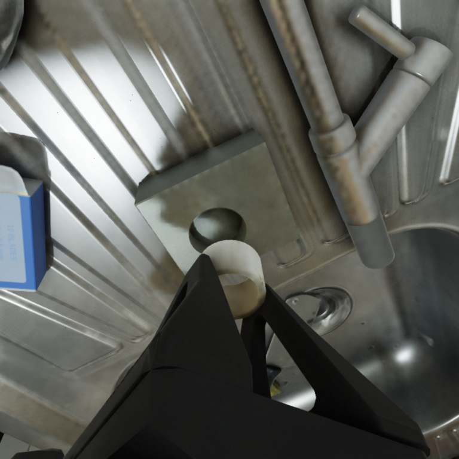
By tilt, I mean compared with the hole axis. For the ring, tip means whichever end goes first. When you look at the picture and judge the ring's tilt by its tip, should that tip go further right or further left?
The tip should go further left.
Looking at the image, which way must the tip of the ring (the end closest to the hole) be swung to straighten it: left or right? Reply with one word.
left
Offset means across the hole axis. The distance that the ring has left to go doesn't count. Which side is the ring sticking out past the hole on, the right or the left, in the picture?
right
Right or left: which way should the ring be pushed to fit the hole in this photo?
It should be pushed to the left.
